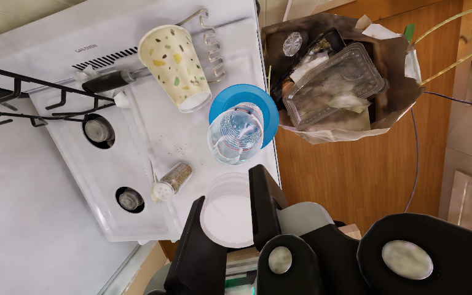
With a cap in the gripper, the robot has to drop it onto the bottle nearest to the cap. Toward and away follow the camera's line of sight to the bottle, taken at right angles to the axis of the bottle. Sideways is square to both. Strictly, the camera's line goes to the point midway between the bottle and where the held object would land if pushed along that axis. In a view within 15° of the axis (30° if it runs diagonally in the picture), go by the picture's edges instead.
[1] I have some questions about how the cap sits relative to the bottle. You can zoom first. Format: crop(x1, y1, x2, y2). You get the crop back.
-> crop(180, 70, 330, 220)
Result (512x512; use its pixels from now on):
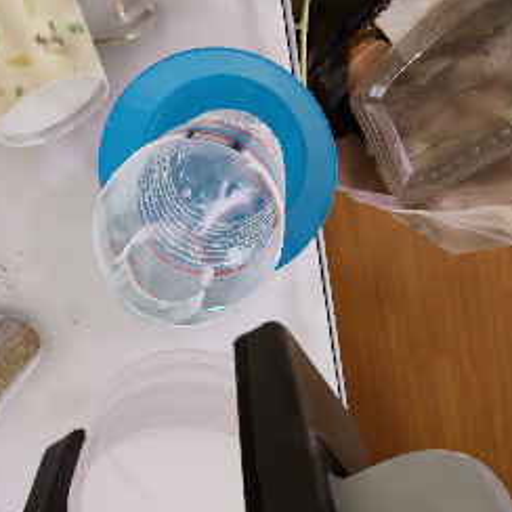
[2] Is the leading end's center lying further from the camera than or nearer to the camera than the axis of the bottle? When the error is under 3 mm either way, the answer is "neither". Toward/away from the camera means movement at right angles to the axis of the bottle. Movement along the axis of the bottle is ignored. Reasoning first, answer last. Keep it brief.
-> Leading end at [191, 441], bottle at [158, 283]
Gap along the axis ≈ 71.0 mm
Pushed straight on, it lands at [235, 267]
Its miss has a component of 45.2 px nearer to the camera
Scale that way ≈ 3.67 px/mm
Offset = 45.2 / 3.67 = 12.3 mm
Answer: nearer
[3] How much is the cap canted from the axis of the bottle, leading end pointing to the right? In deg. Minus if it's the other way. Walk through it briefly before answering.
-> Leading end at [191, 441]
10 mm back along its center line: [186, 494]
If it were straight, that would be at [178, 492]
The difference has a component of 8.5 px to the right
At about 8.41 px/mm, that's 8.5 / 8.41 = 1.0 mm
Its back end leans asin(1.0 / 10) = 6° that way, so its leading end points to the left
Answer: -6
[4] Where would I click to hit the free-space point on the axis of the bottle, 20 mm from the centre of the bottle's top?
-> [139, 315]
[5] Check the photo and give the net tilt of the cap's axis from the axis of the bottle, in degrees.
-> 6°
